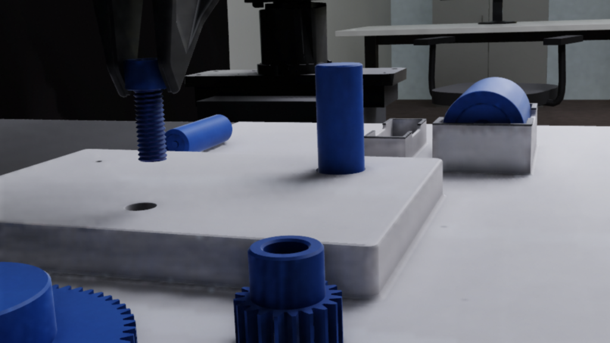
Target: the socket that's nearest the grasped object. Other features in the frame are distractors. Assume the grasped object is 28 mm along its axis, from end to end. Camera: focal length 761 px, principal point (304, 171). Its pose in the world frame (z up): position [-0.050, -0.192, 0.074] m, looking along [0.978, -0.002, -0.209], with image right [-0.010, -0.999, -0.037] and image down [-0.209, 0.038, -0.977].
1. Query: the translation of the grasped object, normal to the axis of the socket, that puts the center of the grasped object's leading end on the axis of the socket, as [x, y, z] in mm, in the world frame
[1.9, 5.0, 0.0]

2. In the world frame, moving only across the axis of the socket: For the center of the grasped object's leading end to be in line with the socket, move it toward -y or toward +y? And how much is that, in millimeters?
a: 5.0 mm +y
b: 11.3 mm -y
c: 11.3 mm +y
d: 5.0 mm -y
a

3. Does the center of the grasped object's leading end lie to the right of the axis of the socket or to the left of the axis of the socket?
Right

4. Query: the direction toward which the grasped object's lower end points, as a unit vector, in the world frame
[-0.01, 0.01, -1.00]

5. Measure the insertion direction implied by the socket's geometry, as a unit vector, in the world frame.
[0.00, 0.00, -1.00]

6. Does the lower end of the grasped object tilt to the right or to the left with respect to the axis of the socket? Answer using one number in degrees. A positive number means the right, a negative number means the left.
-1

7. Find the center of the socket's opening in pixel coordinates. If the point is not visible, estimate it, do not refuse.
(140, 206)

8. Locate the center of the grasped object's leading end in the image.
(152, 159)

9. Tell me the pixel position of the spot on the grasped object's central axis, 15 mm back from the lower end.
(149, 106)

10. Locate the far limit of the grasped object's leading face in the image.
(152, 157)

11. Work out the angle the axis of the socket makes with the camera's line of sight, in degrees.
76

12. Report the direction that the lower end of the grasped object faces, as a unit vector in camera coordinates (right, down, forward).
[0.03, 0.98, 0.20]

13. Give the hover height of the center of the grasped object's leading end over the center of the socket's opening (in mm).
14.0

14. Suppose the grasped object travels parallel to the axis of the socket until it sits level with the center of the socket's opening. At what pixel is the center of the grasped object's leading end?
(156, 207)
